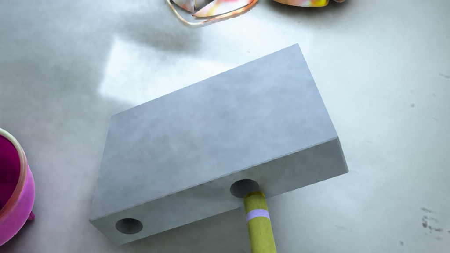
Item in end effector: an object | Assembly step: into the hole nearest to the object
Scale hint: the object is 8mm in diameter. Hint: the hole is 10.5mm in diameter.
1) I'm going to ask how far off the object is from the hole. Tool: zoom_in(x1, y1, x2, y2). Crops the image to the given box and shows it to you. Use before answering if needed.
zoom_in(210, 143, 320, 253)
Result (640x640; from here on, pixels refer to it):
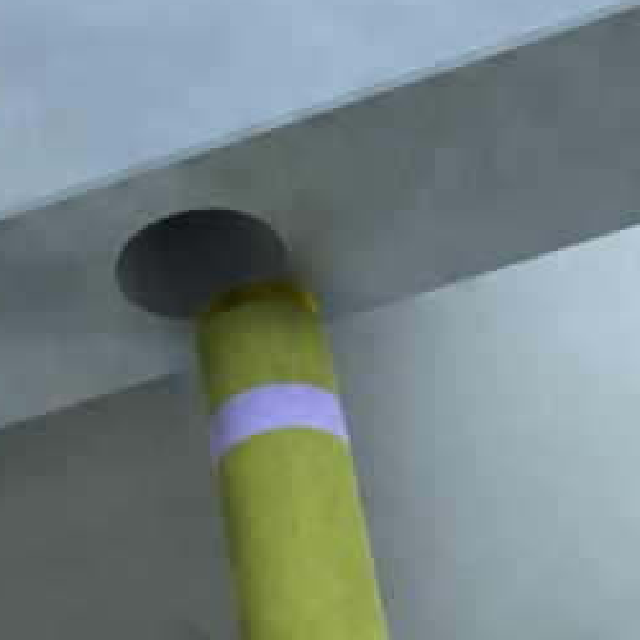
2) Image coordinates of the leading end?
(255, 312)
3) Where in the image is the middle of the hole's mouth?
(200, 265)
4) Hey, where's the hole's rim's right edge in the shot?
(286, 252)
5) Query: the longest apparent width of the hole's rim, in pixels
171 px
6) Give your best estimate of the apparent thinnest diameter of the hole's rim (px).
108 px
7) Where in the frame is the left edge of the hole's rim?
(115, 278)
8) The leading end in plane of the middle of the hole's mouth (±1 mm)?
yes
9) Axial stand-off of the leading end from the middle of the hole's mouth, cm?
0.0 cm
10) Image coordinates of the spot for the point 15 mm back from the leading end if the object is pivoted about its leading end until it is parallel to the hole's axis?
(289, 517)
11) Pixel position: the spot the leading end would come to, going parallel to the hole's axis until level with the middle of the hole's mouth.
(255, 308)
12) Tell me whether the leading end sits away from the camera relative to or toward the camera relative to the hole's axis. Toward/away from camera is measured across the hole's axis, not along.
away
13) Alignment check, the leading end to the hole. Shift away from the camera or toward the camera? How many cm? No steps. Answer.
toward, 0.5 cm
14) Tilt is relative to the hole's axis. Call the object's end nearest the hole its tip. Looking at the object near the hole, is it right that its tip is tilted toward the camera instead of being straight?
Yes
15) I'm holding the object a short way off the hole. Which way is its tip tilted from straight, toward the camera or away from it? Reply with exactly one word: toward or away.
toward
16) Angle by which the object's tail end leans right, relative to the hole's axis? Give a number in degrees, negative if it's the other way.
1
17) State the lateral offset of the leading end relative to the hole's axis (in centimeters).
0.6 cm
